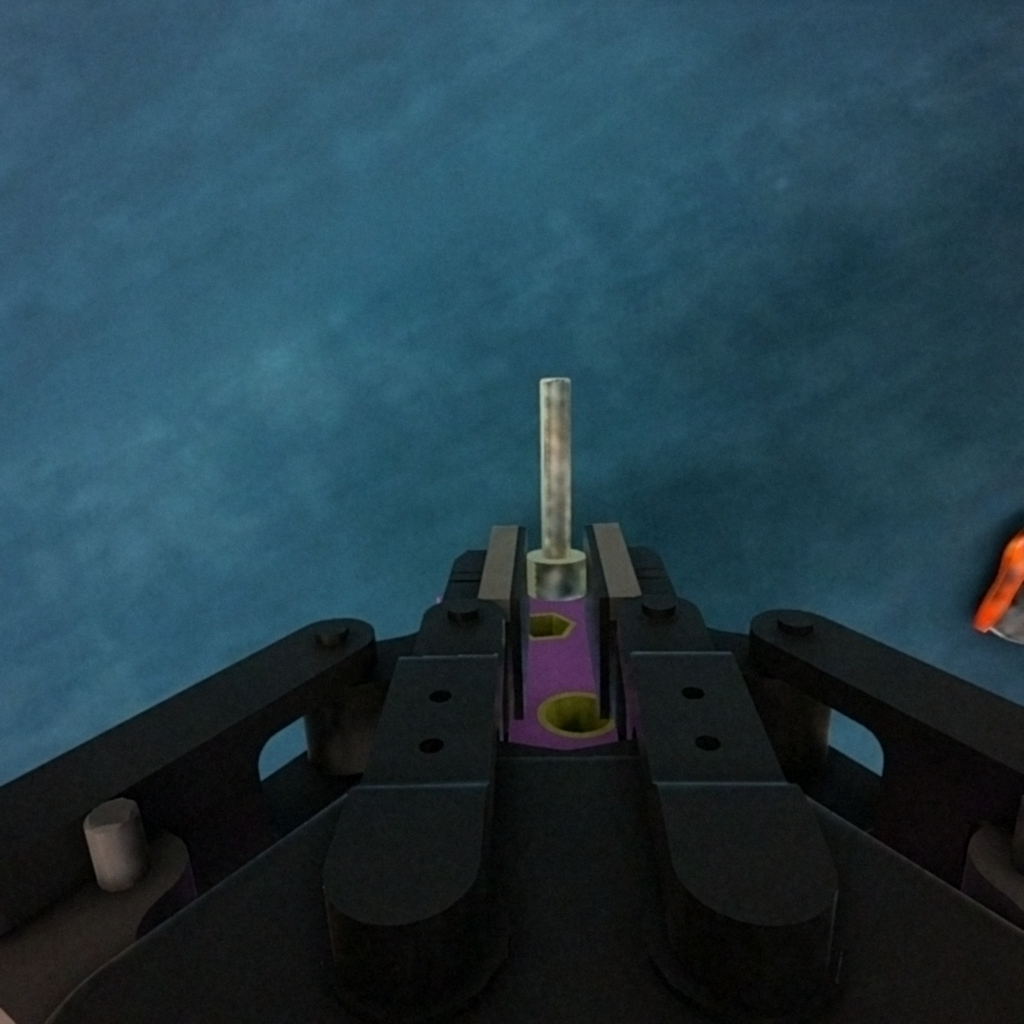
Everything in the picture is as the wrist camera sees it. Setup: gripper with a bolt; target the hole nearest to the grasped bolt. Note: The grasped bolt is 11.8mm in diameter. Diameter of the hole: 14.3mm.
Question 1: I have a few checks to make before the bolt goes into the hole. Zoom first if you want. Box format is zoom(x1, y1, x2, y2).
zoom(250, 280, 790, 820)
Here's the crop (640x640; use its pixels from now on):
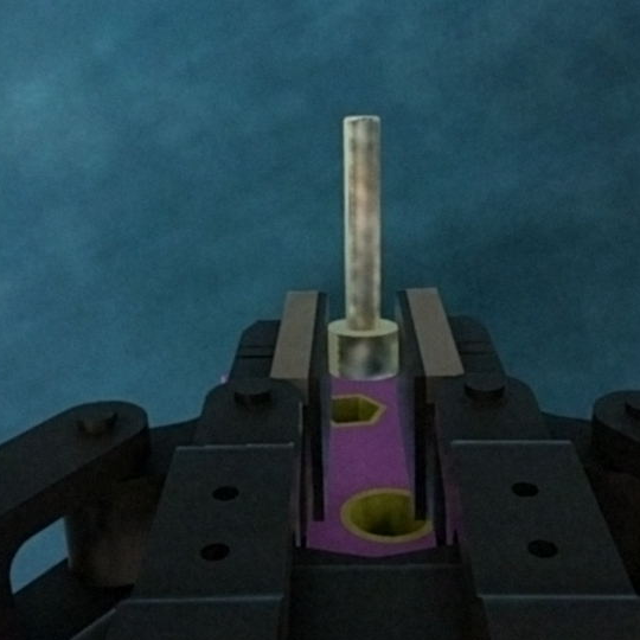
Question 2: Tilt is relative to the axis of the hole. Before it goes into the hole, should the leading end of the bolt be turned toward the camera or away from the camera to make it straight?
away
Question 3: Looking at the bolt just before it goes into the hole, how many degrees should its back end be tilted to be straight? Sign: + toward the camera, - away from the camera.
+6°
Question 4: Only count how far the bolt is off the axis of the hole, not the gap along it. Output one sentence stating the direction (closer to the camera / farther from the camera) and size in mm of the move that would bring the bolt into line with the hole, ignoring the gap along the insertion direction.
Move it 5 mm farther from the camera.
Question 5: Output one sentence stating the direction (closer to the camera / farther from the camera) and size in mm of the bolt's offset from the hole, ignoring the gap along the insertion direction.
The bolt is 5 mm closer to the camera.
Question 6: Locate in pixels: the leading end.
(363, 370)
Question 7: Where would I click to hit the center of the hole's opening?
(389, 514)
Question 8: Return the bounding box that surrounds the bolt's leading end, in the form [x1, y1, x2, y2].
[327, 359, 398, 381]
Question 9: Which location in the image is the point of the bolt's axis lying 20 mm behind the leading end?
(362, 252)
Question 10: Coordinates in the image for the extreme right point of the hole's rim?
(428, 514)
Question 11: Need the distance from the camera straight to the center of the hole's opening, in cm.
17.8 cm
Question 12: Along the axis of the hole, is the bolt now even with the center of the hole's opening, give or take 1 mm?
no
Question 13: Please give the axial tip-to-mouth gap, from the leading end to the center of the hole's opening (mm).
31 mm
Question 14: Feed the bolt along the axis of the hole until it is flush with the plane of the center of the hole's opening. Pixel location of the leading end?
(364, 530)
